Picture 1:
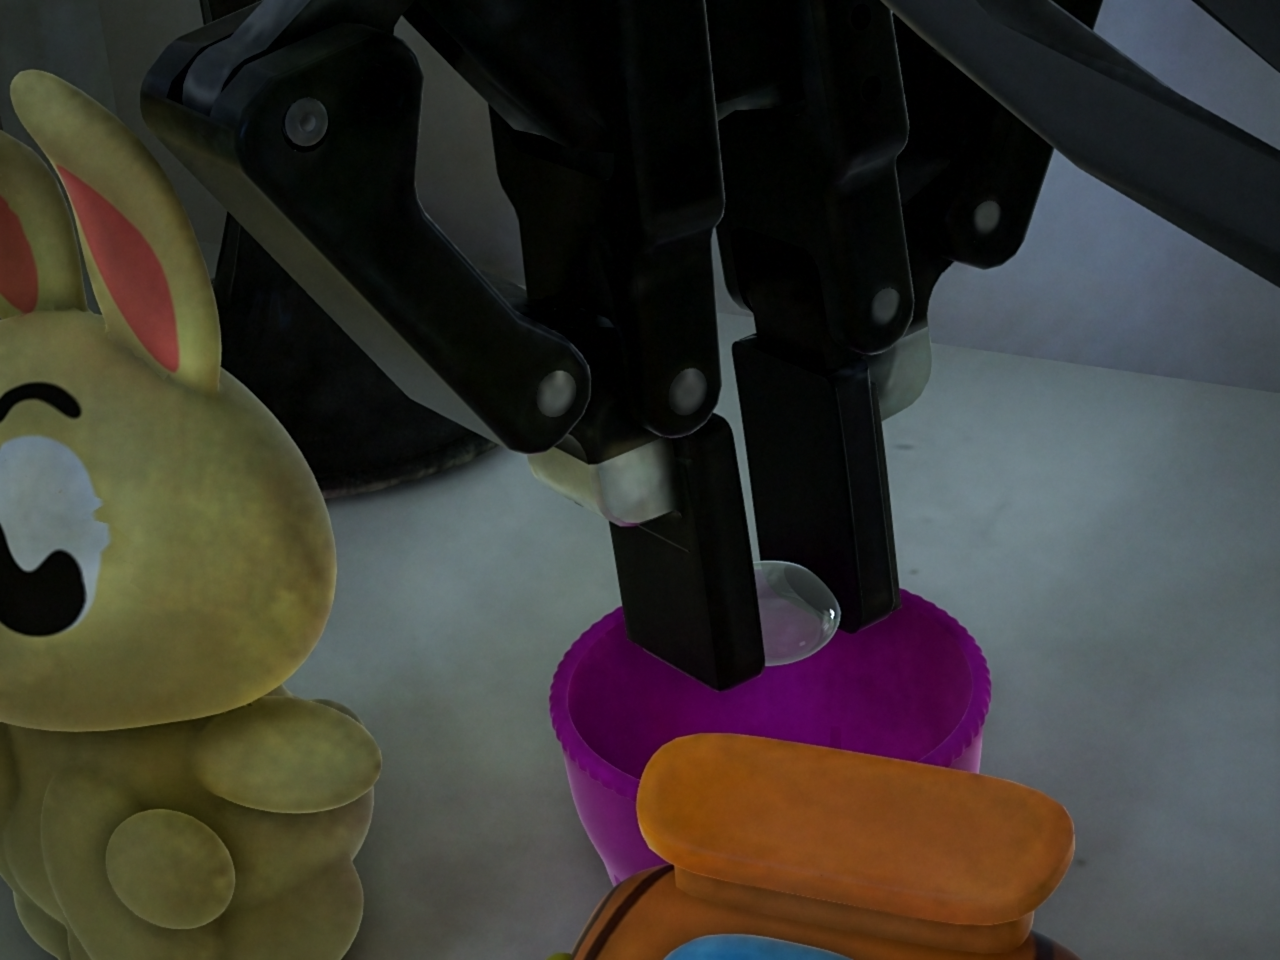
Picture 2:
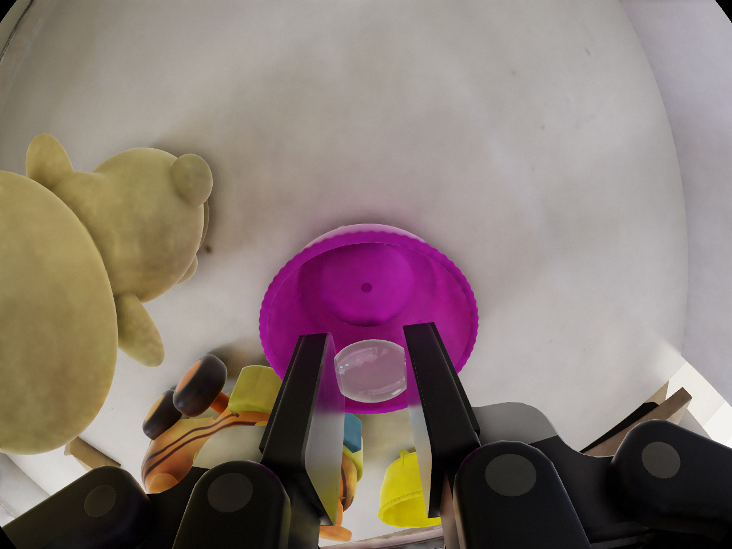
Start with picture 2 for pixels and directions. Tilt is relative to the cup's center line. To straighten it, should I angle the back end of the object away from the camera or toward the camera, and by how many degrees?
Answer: Toward the camera, 5 degrees
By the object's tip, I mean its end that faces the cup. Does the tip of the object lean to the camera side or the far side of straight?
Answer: It leans to the camera side, by 5°.
